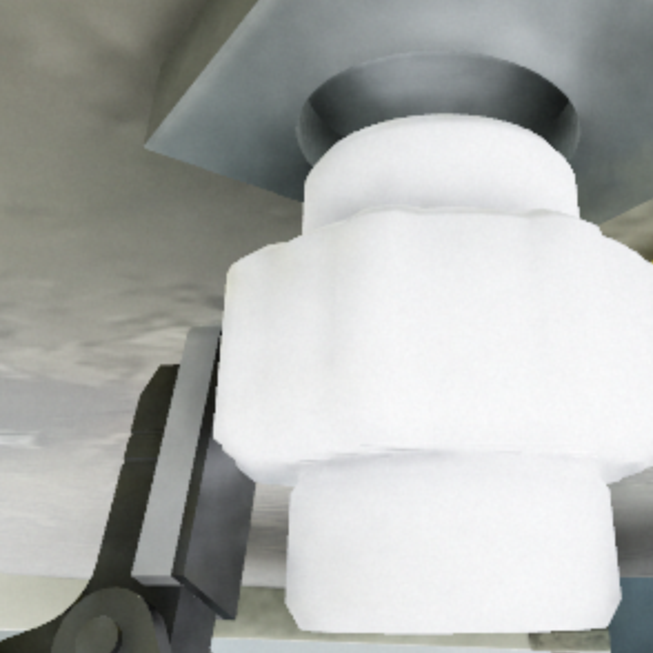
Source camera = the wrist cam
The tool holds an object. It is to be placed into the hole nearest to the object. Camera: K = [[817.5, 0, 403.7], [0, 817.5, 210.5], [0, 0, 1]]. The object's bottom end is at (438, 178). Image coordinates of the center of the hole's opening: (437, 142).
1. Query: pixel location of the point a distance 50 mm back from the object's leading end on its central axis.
(448, 503)

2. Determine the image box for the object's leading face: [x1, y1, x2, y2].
[312, 110, 565, 228]

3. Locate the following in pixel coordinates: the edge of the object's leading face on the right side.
(565, 174)

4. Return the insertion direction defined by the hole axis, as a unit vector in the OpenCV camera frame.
[0.03, -0.88, 0.48]

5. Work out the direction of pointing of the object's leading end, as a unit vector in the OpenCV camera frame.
[-0.01, -0.91, 0.42]

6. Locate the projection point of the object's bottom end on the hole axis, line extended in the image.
(437, 163)

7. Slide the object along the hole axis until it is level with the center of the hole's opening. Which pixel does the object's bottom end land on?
(438, 156)

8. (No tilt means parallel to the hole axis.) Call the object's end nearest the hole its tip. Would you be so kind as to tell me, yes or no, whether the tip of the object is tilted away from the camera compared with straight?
No

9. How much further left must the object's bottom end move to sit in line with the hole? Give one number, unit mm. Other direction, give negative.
0.3

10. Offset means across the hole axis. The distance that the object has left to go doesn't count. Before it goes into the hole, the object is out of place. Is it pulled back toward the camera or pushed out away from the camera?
Pushed out

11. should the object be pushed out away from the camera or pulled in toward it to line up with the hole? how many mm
pulled in toward the camera, 4.3 mm

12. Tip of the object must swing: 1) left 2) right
2

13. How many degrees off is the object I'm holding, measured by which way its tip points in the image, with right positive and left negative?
-2.0°
